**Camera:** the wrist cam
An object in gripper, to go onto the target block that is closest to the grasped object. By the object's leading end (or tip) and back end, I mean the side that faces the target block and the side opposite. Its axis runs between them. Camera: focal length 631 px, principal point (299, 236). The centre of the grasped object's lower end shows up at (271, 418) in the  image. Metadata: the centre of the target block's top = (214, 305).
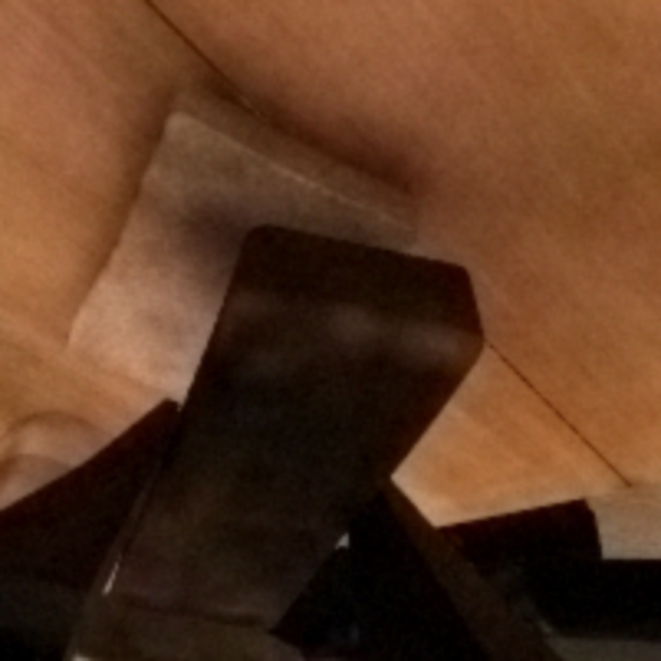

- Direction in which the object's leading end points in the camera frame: [0.06, -0.54, 0.84]
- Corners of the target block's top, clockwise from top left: (168, 114), (423, 240), (241, 421), (58, 353)
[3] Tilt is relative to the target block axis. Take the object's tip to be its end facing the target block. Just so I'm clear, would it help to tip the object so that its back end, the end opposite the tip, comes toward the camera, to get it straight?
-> No
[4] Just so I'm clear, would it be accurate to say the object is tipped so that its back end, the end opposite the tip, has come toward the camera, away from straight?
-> Yes
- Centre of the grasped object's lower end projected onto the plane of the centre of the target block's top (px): (286, 326)
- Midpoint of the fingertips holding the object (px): (275, 442)
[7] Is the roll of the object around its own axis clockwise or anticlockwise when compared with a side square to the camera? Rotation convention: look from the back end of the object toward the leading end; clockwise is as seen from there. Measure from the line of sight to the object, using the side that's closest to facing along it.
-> Clockwise
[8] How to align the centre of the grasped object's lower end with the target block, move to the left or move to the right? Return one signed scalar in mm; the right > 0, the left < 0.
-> -23.1
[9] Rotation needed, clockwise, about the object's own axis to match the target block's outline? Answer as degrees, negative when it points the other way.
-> 8
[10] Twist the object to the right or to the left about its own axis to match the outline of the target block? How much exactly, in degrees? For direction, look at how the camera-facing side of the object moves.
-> 8 degrees right
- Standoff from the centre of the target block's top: 31.7 mm
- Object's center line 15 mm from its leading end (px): (266, 465)
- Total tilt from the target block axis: 11 degrees
